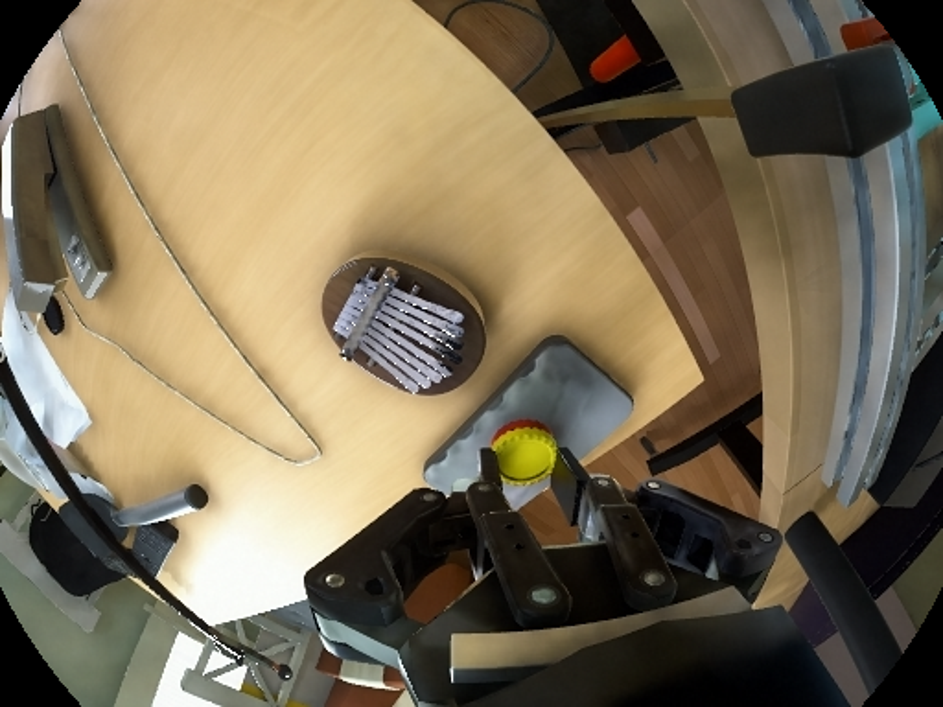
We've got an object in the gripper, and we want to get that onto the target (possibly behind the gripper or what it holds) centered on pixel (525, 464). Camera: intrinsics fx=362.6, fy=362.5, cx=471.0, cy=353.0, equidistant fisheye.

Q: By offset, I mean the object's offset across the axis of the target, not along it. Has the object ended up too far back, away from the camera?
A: No
